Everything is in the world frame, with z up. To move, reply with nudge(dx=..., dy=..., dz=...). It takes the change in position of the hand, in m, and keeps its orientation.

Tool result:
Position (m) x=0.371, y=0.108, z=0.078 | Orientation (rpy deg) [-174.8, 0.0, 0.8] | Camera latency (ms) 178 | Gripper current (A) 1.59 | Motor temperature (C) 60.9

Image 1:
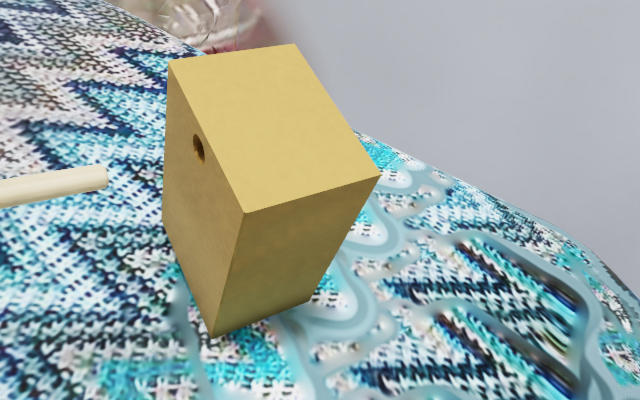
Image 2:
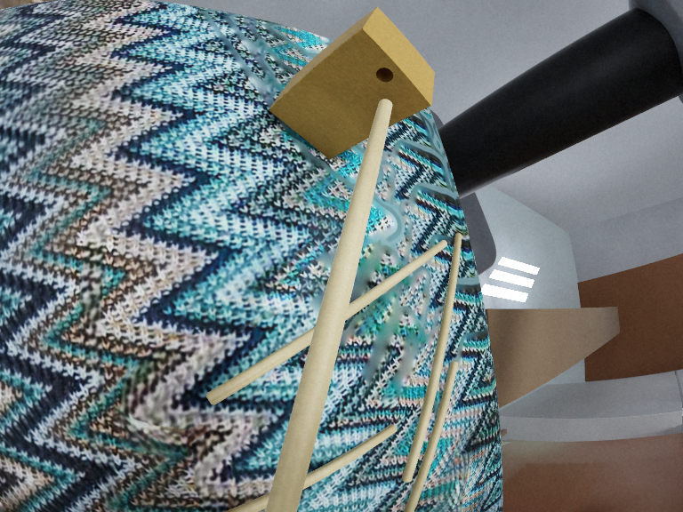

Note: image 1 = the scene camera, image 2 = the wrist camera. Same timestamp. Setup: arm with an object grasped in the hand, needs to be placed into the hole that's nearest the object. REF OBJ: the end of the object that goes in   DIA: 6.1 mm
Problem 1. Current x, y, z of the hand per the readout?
x=0.371, y=0.108, z=0.078
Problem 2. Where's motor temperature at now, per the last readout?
60.9 C
